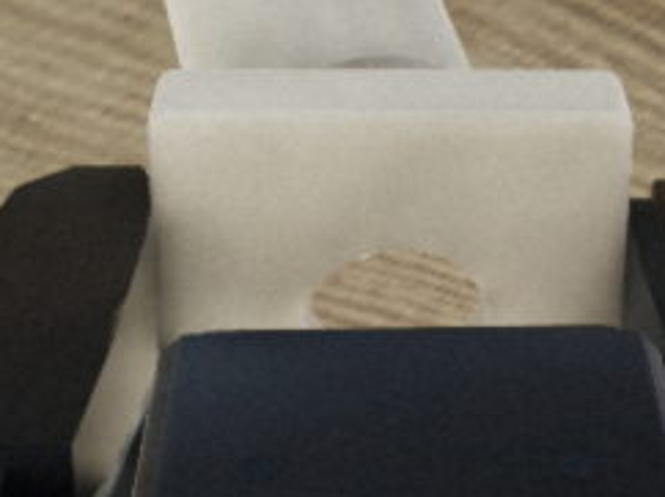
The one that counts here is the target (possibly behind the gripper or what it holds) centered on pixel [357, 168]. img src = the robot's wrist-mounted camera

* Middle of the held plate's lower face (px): (391, 273)
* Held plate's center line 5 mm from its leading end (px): (391, 302)
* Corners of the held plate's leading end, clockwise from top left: (157, 63), (622, 61), (597, 458), (175, 471)
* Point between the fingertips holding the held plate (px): (390, 261)
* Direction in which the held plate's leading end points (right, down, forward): [-0.10, -0.37, 0.92]
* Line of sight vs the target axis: 47°
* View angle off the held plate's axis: 33°
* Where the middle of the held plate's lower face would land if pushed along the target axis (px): (358, 183)
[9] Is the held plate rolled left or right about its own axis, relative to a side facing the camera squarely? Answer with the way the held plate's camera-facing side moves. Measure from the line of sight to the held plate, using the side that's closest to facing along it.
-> Right
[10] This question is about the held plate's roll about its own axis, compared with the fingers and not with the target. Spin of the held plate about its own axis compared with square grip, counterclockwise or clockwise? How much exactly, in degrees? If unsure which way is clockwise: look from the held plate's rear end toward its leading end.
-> Counterclockwise, 1°
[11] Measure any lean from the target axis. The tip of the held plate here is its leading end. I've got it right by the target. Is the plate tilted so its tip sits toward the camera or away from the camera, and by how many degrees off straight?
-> Tip away from the camera, 19°
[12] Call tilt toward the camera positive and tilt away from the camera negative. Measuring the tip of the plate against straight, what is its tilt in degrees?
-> -19°
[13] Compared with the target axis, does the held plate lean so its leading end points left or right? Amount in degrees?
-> Right, 10°
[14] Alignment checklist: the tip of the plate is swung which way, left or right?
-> right
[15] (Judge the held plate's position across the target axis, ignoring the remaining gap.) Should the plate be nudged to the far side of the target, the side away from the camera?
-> No
